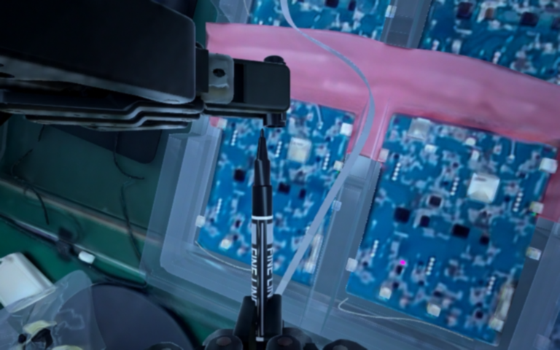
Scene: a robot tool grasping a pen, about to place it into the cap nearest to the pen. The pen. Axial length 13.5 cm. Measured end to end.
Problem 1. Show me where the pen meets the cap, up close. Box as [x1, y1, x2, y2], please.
[210, 100, 310, 200]
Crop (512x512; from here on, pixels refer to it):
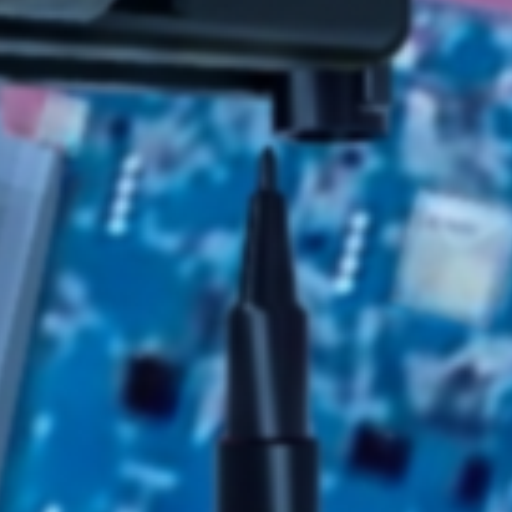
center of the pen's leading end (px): (268, 145)
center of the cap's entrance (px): (329, 135)
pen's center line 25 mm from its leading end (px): (267, 424)
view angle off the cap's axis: 82°
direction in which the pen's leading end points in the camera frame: [0.00, -1.00, -0.04]
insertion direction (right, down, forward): [0.01, -1.00, -0.01]
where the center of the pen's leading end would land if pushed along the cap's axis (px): (268, 126)
